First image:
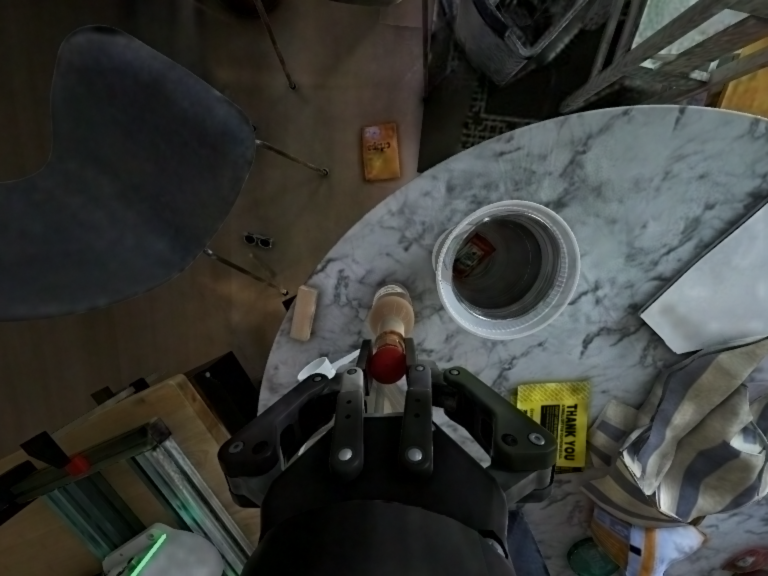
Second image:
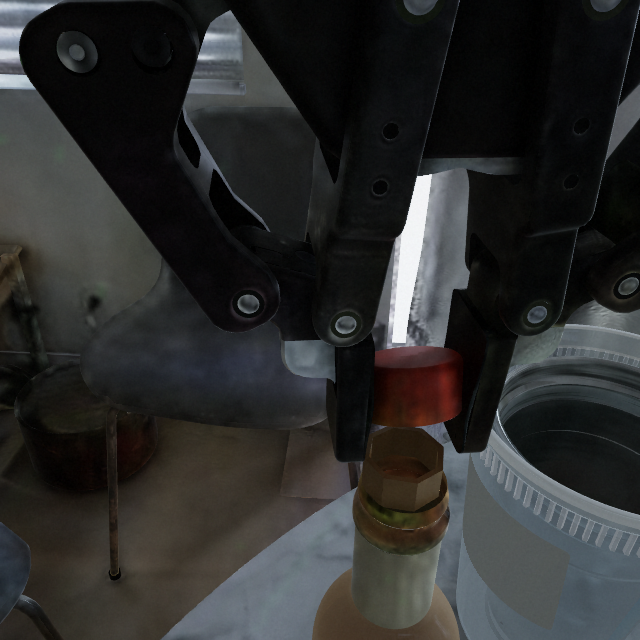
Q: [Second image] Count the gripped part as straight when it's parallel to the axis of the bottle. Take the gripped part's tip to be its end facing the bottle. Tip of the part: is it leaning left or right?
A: Right.

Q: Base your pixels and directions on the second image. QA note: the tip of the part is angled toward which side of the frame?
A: Right

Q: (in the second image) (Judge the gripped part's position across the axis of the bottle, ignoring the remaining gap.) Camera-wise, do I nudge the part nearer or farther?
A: nearer

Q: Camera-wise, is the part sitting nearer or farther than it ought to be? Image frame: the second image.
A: farther

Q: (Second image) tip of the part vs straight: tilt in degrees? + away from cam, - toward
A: -21°
